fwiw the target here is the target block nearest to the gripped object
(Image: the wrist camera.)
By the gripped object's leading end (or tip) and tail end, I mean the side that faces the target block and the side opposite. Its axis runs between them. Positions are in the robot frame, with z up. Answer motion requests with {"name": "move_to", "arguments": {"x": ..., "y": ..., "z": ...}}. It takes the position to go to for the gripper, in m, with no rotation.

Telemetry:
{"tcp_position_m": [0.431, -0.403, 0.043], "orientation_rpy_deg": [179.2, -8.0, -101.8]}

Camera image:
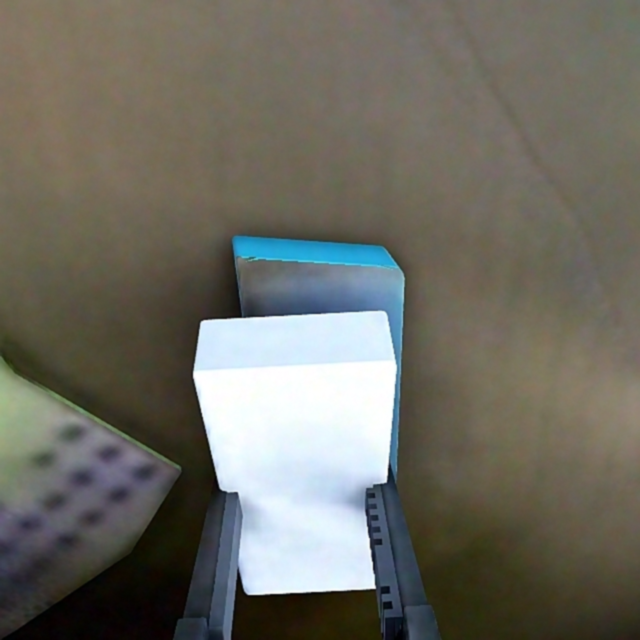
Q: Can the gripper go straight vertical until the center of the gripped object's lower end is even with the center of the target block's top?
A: {"name": "move_to", "arguments": {"x": 0.431, "y": -0.403, "z": 0.026}}
